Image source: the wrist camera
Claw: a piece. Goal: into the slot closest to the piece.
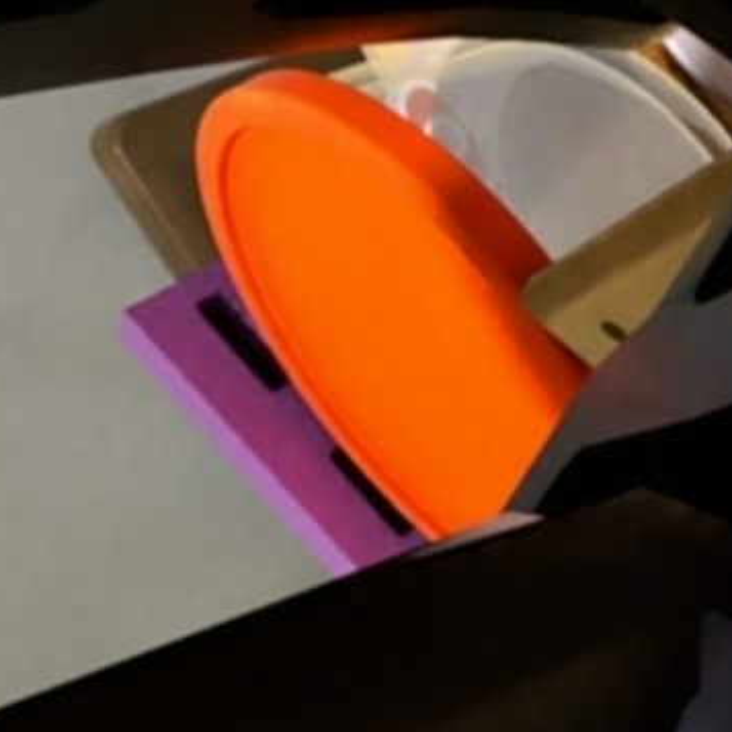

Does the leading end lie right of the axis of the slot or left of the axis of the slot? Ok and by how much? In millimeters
0.2 mm right
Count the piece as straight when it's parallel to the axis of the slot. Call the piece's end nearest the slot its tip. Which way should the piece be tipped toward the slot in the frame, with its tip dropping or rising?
dropping
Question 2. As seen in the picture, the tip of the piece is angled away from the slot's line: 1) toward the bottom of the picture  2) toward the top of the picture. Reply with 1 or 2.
2
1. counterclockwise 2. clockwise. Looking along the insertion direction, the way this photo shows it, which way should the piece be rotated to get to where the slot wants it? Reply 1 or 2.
2
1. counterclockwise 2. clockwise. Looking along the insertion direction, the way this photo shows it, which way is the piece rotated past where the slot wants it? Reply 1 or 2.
1
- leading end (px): (583,341)
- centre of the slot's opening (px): (377,487)
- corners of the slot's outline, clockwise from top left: (325,455), (353,435), (426,519), (401,540)
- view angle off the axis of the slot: 14.8°
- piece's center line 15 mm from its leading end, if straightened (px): (614,319)
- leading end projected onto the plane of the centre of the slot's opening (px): (377,488)
